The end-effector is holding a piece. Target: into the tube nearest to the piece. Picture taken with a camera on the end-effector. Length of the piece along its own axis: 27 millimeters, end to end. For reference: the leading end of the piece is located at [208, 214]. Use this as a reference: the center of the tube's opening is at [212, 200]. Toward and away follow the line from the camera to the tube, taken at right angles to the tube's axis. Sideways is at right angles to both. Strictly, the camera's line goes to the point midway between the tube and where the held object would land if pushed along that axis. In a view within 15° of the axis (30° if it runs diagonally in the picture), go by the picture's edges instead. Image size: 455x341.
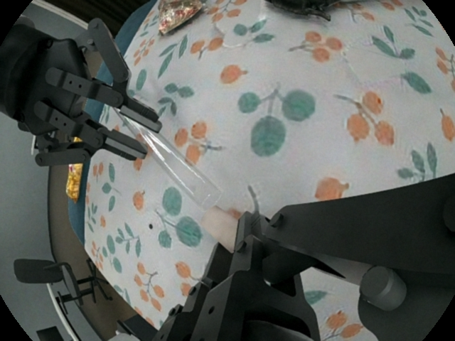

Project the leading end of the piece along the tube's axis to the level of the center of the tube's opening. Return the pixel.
[203, 210]

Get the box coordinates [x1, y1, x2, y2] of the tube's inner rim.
[202, 190, 221, 210]

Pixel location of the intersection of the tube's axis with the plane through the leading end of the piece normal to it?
[217, 205]

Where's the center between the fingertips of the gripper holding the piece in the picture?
[242, 242]

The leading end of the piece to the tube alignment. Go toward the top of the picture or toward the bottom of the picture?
up

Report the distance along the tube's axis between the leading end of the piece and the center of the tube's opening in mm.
4.6 mm

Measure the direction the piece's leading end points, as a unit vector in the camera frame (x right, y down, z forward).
[-0.77, -0.53, 0.36]

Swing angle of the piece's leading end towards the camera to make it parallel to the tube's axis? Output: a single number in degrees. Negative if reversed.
0

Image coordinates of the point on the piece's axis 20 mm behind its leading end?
[232, 234]

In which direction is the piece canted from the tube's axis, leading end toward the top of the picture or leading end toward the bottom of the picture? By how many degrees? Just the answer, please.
down, 5°

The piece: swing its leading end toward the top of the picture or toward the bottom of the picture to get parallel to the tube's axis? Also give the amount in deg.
up, 5°
